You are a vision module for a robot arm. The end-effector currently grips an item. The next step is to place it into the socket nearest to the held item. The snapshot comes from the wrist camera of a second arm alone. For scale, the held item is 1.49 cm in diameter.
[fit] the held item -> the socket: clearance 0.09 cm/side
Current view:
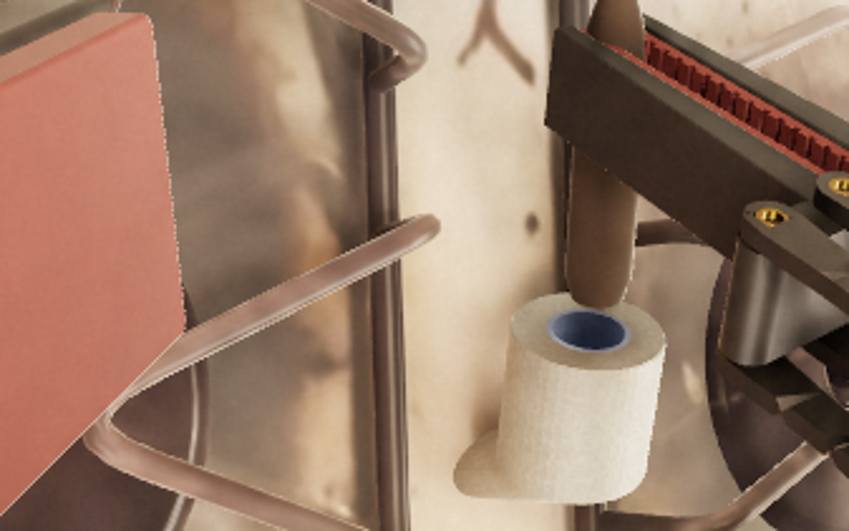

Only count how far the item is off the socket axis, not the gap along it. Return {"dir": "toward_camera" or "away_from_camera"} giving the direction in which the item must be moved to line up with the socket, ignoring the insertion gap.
{"dir": "away_from_camera"}
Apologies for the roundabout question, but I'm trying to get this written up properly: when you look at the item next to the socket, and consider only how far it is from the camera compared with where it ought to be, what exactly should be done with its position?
Move it farther from the camera
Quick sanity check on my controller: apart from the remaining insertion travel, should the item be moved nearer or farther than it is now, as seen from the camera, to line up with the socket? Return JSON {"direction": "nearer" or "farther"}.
{"direction": "farther"}
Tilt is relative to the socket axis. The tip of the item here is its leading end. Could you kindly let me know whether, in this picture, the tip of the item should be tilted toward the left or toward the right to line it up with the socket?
The tip should be tilted toward the left.
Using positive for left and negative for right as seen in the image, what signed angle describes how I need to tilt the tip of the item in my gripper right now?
3.0°
